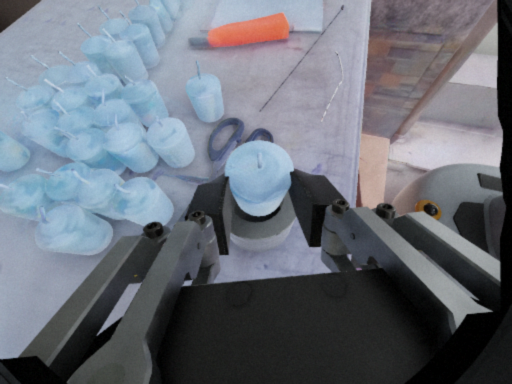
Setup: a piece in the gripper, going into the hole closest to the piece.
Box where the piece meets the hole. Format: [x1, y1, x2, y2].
[180, 100, 330, 250]
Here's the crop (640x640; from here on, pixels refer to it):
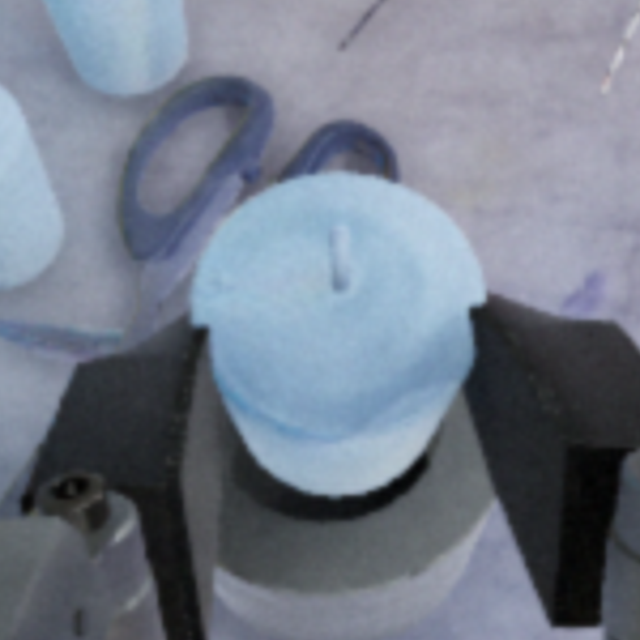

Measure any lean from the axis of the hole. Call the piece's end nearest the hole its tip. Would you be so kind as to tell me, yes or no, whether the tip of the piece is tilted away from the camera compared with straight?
Yes

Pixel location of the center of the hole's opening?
(325, 408)

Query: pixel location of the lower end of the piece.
(336, 402)

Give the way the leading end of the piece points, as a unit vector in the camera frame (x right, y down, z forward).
[0.01, 0.35, 0.94]

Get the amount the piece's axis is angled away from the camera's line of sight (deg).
20°

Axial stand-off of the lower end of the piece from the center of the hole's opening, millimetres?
4 mm

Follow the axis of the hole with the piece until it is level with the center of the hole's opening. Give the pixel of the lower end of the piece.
(336, 411)

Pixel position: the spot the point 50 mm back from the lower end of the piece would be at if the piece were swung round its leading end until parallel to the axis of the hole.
(328, 232)
